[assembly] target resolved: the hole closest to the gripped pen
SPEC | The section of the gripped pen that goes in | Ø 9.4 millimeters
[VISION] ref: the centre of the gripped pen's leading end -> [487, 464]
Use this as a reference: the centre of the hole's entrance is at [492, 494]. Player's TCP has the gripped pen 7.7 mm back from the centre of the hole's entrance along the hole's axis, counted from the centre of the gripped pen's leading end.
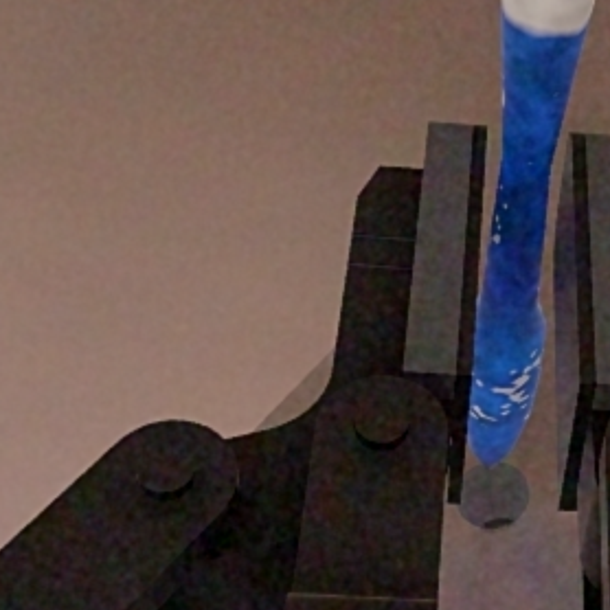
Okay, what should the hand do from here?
Tilt the gripped pen's tail end 7 deg to the left and 9 deg further from the camera, pivoting on its leading end. Then push it straight in.
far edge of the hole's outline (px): [487, 461]
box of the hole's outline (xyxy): [455, 461, 529, 528]
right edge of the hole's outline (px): [529, 488]
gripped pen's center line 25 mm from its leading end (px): [497, 394]
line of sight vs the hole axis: 30 deg
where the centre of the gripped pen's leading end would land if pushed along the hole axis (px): [491, 490]
